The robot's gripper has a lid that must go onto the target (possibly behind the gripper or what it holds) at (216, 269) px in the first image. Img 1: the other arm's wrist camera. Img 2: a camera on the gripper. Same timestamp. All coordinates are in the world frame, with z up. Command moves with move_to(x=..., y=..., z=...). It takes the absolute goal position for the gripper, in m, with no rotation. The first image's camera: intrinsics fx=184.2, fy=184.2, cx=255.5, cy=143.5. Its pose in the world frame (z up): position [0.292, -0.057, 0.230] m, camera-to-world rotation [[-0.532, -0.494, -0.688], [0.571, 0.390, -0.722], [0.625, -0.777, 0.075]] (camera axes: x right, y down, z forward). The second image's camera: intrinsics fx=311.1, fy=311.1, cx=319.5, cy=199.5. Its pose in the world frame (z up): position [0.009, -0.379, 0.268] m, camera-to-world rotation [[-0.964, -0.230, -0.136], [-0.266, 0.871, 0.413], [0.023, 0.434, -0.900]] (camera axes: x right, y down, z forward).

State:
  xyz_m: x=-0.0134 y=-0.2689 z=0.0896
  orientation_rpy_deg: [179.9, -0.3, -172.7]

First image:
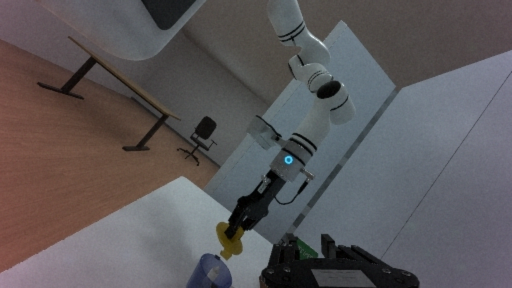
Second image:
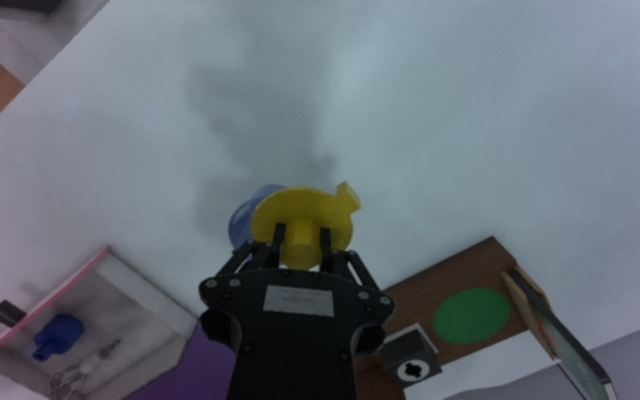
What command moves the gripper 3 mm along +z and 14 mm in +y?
move_to(x=-0.0134, y=-0.2549, z=0.0926)
